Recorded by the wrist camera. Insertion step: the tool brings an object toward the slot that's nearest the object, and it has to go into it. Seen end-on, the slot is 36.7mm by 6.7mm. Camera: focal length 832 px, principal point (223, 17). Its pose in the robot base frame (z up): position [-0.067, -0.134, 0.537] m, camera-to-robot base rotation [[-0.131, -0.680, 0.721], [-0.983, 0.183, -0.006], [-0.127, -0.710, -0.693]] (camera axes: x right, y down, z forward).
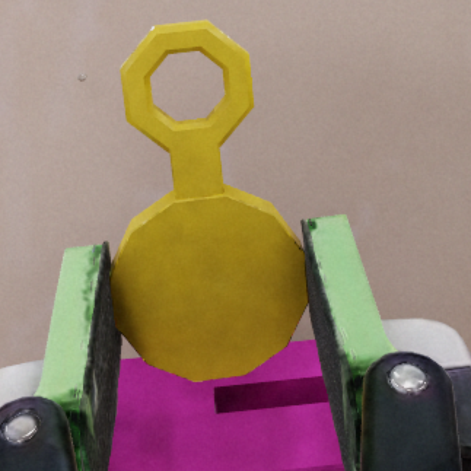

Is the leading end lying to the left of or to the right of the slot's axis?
left

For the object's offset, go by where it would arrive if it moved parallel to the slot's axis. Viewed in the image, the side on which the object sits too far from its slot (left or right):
Left

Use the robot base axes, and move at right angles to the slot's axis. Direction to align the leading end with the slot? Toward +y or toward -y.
-y

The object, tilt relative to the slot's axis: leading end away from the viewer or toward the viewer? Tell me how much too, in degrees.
toward, 10 degrees

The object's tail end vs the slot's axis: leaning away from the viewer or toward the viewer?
away

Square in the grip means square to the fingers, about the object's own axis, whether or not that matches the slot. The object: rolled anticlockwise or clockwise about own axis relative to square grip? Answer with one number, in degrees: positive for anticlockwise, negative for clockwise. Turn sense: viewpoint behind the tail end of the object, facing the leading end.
1

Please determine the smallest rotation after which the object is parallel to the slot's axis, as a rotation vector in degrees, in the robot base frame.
[0, -10, -1]

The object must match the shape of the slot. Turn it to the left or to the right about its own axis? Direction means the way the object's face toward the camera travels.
left

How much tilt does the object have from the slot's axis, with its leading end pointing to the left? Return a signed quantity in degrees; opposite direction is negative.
-1

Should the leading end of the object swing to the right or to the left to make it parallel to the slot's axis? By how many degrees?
left, 1 degree

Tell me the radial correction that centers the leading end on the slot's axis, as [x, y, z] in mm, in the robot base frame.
[-0.1, -16.7, -1.5]

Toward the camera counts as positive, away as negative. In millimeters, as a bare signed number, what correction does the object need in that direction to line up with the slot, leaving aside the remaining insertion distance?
-1

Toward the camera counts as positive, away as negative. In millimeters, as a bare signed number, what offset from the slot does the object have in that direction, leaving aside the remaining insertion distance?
1

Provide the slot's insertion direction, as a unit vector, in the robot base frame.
[-0.40, 0.09, -0.91]
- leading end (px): (219, 370)
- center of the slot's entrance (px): (307, 390)
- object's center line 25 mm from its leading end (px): (205, 248)
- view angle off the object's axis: 57 degrees
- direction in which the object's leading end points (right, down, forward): [0.10, 0.98, 0.17]
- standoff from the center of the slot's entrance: 8 mm
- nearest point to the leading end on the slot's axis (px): (305, 358)
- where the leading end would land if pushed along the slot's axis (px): (222, 402)
